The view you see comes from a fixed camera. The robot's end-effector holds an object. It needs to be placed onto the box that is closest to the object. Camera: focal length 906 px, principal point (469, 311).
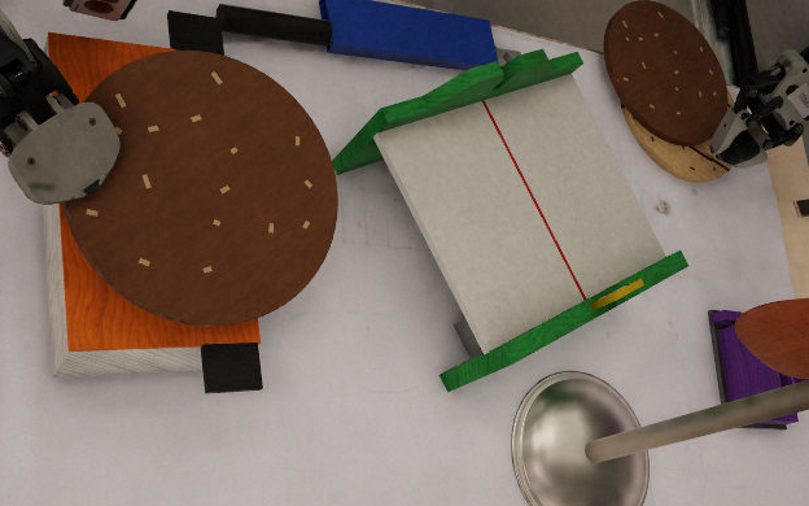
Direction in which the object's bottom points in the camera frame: [-0.56, 0.09, 0.83]
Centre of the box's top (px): (155, 189)
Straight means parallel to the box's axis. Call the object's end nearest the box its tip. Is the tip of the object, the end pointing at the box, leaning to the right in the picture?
No
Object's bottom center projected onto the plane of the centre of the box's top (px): (191, 212)
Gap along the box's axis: 37 mm
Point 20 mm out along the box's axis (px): (163, 176)
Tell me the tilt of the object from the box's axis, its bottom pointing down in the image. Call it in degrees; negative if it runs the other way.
-11.0
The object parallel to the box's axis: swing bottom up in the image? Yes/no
No
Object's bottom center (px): (207, 190)
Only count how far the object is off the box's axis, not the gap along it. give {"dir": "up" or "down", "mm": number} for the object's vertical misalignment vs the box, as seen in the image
{"dir": "down", "mm": 10}
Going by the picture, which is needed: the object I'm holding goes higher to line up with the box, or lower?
higher
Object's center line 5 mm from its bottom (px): (209, 188)
